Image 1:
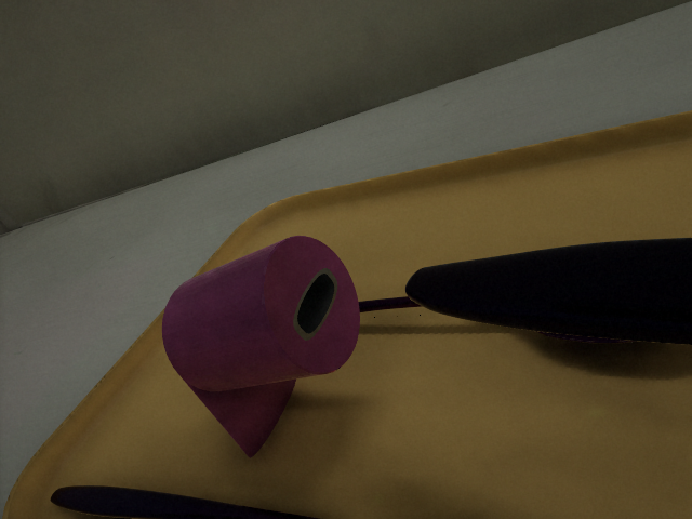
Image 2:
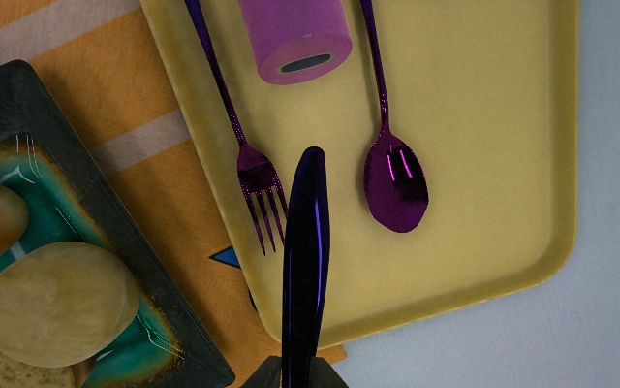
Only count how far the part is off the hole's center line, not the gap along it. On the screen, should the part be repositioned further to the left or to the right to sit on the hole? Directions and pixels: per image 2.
It should be repositioned further to the right.
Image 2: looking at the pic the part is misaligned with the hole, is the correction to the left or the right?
to the right
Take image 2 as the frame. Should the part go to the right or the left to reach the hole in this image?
The right
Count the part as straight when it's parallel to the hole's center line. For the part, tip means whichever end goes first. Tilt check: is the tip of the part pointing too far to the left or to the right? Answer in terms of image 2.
right
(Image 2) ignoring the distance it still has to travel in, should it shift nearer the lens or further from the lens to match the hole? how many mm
further from the lens, 1.9 mm
